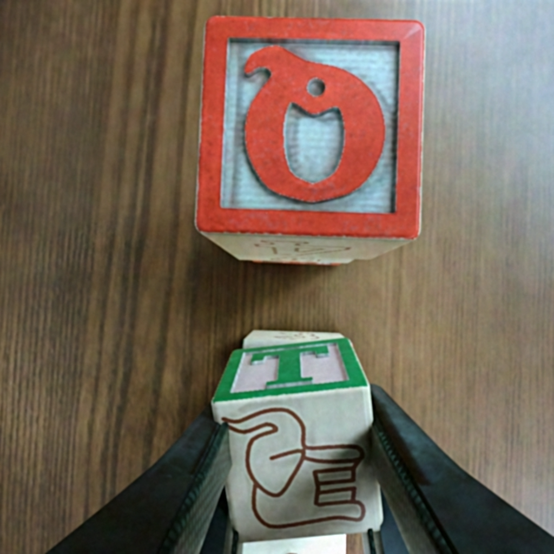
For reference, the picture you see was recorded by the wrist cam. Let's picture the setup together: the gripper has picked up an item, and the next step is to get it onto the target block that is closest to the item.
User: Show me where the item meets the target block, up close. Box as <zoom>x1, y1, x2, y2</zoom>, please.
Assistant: <zoom>190, 310, 410, 530</zoom>
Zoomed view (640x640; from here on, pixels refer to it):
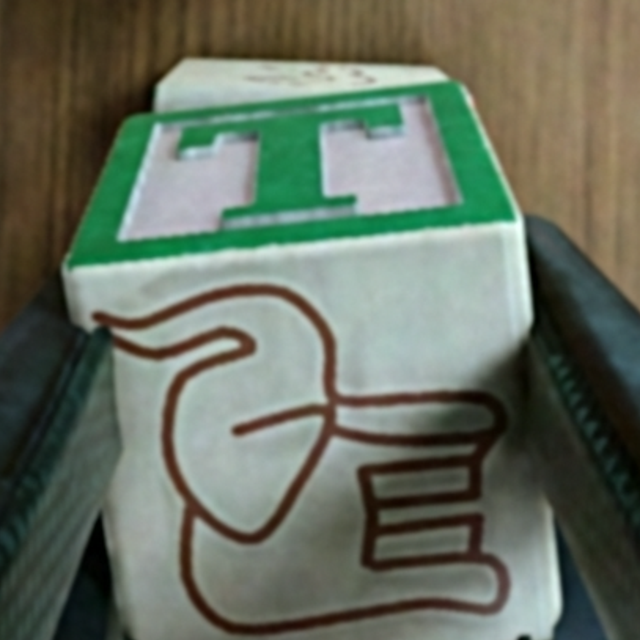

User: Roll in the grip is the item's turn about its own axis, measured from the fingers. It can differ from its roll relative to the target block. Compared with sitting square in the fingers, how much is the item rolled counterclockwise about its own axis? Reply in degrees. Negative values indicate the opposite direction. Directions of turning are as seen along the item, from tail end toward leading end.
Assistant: 5.5

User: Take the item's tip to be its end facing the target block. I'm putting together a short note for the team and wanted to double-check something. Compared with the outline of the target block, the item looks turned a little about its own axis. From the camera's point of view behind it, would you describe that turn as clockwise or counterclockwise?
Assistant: Counterclockwise

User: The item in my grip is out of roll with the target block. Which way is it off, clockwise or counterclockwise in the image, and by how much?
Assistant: Counterclockwise, by 8.8°.

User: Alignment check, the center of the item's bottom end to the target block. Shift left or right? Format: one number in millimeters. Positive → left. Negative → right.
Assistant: 0.2

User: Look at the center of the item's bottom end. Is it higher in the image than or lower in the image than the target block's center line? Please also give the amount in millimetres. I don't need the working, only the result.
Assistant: higher, 0.8 mm

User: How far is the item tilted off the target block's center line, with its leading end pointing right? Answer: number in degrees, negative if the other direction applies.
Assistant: 0.3

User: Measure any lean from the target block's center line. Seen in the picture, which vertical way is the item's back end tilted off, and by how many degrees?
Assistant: Down, 11.5°

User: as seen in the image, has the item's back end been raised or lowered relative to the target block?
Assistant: it's been lowered.
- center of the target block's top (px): [308, 252]
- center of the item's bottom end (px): [311, 257]
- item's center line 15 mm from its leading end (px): [314, 344]
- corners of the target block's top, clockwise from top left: [151, 85], [477, 96], [469, 422], [140, 407]
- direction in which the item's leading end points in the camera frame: [0.03, -0.16, 0.99]
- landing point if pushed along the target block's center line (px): [310, 242]
